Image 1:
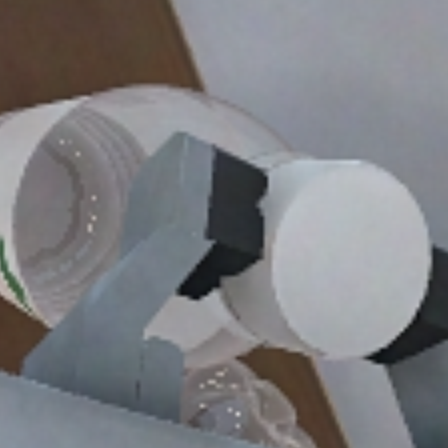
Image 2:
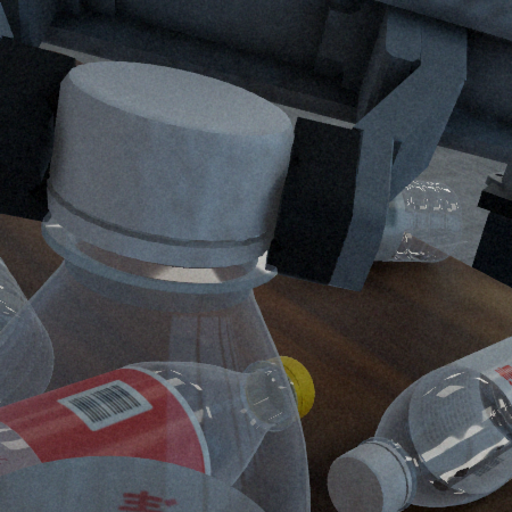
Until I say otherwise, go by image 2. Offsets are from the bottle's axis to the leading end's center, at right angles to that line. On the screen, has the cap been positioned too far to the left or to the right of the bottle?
It has been positioned too far to the left.
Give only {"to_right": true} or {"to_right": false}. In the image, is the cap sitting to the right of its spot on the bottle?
{"to_right": false}
